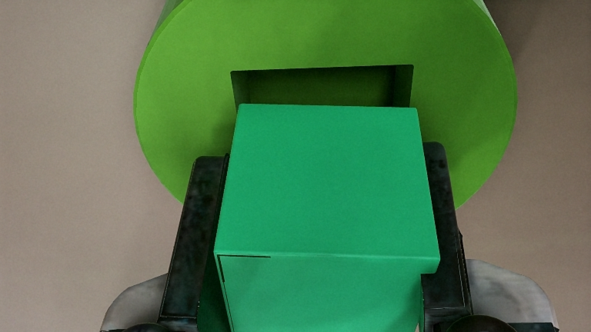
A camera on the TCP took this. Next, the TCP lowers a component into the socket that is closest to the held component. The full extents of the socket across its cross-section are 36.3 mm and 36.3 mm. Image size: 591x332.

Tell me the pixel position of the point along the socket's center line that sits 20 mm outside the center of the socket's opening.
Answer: (325, 204)
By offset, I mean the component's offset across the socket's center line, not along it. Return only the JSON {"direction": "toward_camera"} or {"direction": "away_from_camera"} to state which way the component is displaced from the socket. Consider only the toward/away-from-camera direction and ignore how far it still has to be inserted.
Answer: {"direction": "away_from_camera"}
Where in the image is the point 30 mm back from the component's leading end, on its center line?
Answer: (323, 284)
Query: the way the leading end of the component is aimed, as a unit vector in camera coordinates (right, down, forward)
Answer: [0.05, -0.74, 0.67]
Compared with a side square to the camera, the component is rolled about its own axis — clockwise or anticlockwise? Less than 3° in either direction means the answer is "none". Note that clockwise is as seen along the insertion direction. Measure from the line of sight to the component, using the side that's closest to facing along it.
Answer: none
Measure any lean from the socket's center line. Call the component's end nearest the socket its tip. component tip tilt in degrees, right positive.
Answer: 2
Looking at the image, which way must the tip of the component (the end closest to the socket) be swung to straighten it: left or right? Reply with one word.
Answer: left
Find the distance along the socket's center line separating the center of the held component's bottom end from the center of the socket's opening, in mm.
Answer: 3 mm
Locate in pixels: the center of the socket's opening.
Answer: (322, 138)
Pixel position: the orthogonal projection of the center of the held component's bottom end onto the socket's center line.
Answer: (323, 147)
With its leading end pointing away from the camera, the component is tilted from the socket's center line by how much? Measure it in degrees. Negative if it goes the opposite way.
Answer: -5
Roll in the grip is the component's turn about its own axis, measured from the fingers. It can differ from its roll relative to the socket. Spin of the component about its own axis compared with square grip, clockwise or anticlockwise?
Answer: Clockwise
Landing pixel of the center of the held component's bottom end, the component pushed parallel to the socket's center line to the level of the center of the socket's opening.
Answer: (324, 155)
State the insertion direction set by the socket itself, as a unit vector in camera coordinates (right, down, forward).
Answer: [0.02, -0.68, 0.73]
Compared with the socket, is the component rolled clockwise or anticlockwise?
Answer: Clockwise
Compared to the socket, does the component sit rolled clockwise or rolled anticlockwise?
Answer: Clockwise
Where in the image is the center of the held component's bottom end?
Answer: (324, 164)
